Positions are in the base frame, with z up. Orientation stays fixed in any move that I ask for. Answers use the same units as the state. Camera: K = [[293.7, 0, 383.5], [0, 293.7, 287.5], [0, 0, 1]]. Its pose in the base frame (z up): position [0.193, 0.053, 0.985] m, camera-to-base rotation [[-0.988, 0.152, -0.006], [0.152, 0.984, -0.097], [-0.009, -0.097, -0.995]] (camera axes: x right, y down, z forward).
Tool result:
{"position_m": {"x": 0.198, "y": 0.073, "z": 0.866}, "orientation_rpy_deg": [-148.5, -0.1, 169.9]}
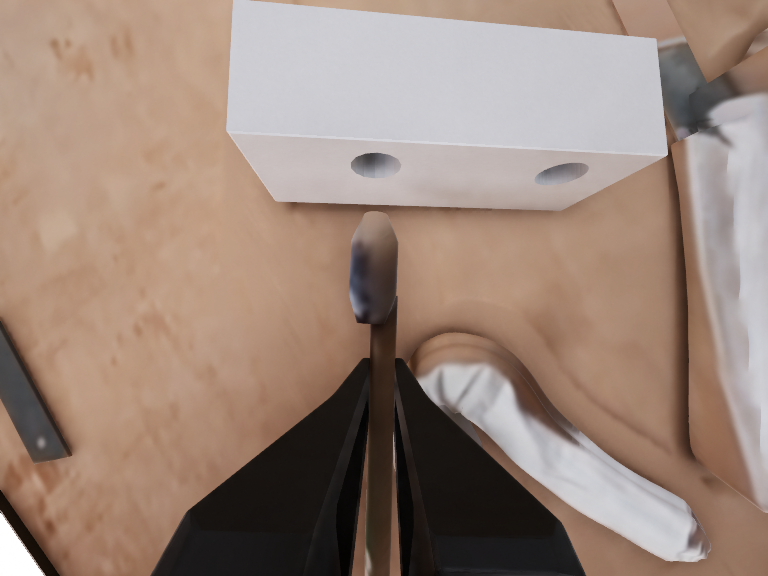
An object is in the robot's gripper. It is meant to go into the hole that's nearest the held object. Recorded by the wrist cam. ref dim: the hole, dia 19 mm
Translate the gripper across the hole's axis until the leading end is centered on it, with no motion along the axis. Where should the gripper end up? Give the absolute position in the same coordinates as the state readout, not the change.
{"x": 0.198, "y": 0.073, "z": 0.870}
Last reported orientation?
[-148.5, -0.1, 169.9]
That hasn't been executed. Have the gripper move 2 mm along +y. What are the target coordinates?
{"x": 0.198, "y": 0.075, "z": 0.866}
